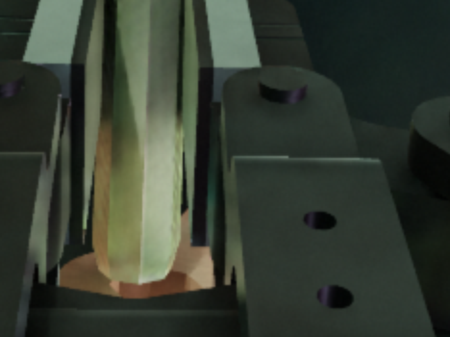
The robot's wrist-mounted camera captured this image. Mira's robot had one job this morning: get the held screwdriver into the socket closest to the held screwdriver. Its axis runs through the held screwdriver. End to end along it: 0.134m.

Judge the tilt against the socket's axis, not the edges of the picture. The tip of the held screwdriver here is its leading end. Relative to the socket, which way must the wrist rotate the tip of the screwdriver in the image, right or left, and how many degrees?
Left, 4 degrees

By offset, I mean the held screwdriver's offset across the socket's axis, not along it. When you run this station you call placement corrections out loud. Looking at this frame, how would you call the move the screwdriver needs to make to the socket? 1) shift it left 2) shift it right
2

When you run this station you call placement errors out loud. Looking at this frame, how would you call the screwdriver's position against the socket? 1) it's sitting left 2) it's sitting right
1

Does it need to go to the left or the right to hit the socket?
right
